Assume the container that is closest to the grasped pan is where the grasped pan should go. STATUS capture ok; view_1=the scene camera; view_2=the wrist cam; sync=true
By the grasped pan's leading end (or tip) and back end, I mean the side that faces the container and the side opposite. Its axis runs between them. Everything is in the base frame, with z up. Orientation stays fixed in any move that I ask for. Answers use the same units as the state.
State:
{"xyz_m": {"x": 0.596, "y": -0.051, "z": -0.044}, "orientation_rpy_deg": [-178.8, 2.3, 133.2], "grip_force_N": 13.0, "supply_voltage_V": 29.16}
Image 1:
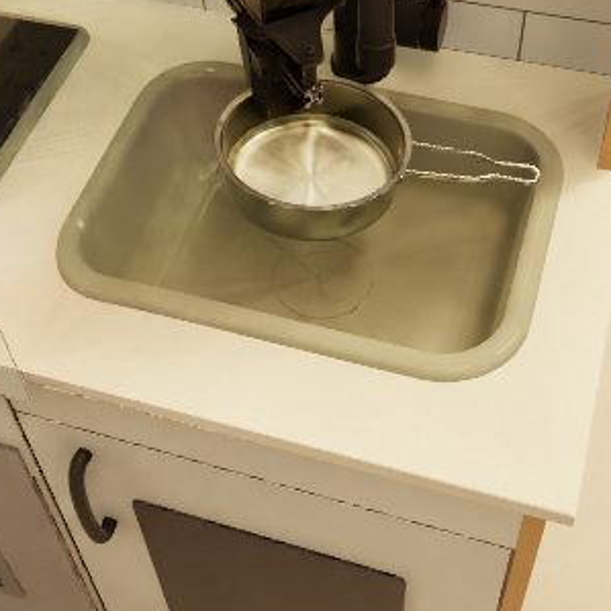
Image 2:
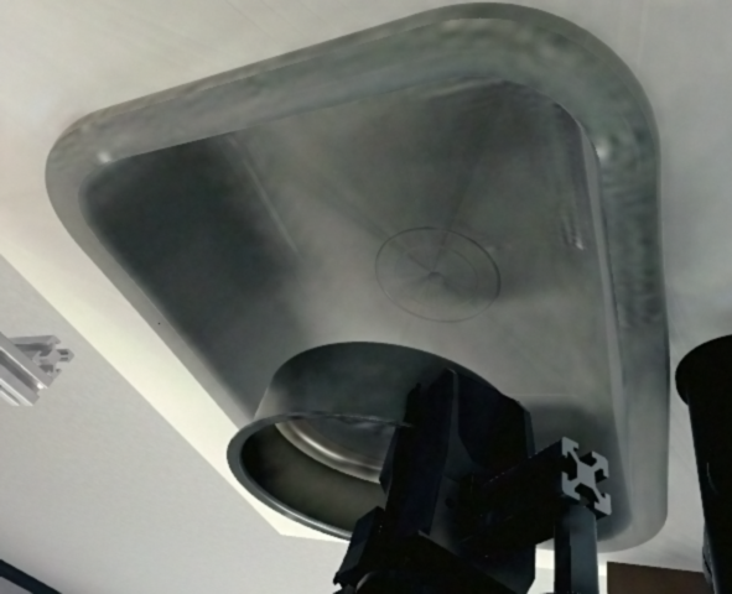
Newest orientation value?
[-178.8, 2.3, 133.2]

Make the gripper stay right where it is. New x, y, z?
{"x": 0.596, "y": -0.051, "z": -0.044}
